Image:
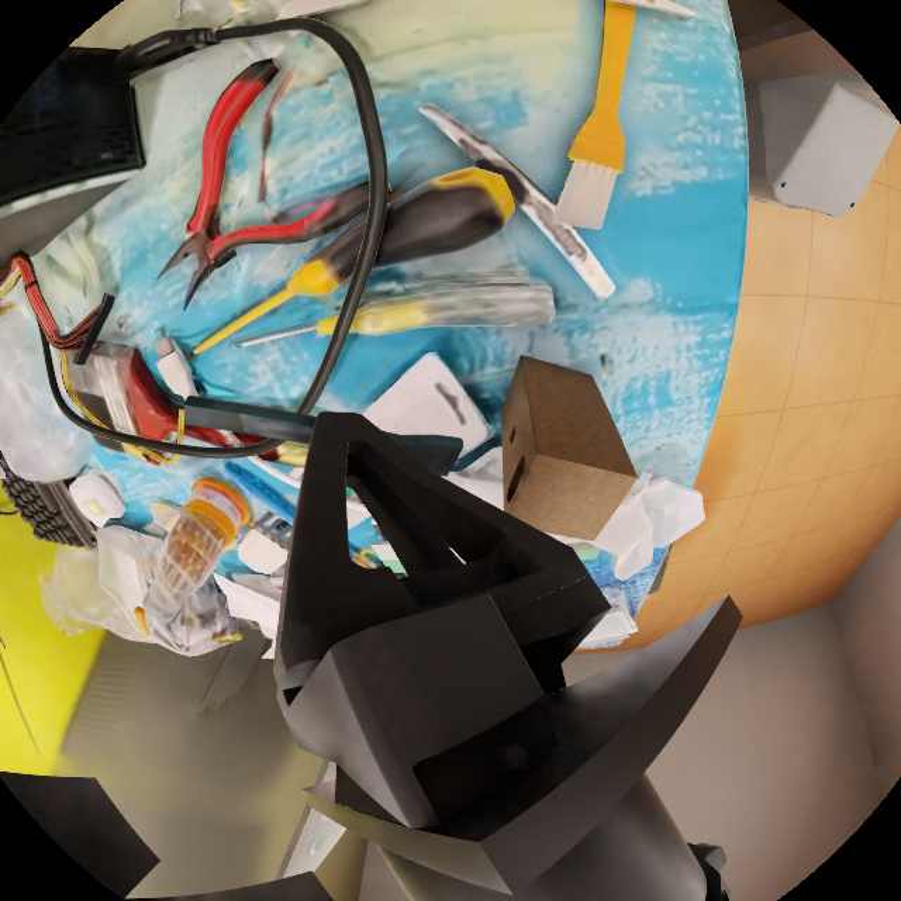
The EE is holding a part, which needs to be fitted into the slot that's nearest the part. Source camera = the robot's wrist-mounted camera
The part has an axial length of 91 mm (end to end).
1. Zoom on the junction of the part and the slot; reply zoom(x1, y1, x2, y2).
zoom(370, 370, 570, 570)
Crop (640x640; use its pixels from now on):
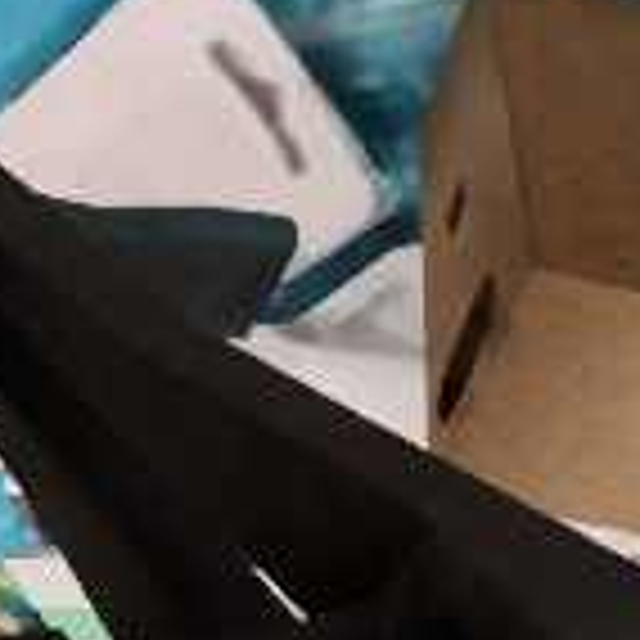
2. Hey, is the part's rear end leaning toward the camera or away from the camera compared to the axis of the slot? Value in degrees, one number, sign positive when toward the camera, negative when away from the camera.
+24
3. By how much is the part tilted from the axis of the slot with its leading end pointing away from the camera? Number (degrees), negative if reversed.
+24
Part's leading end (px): (267, 279)
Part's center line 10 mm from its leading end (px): (186, 266)
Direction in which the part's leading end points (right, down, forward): [0.87, 0.15, 0.47]
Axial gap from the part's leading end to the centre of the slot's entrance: 24.5 mm
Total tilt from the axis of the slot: 24°
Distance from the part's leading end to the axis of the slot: 4.0 mm
